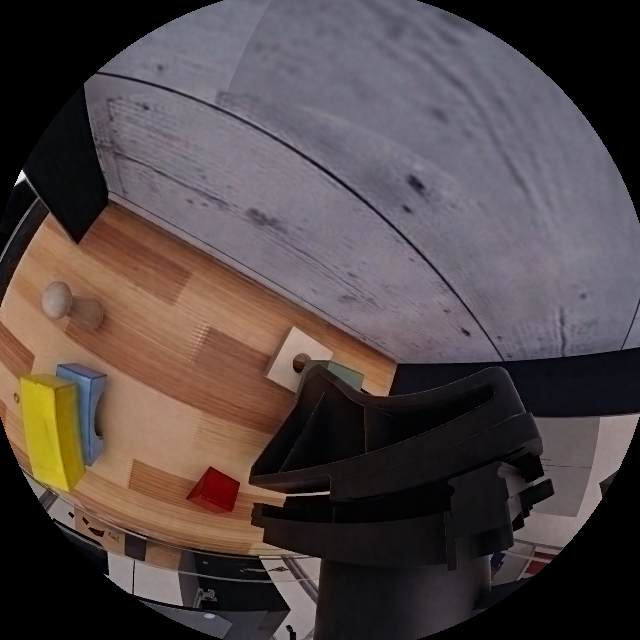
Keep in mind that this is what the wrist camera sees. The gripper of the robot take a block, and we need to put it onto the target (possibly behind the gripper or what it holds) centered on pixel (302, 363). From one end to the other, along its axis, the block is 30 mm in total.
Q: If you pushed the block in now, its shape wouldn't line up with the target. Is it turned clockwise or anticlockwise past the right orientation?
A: It's turned anticlockwise past it.

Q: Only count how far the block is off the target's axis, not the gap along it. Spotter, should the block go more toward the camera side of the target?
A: Yes

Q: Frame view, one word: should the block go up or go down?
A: up
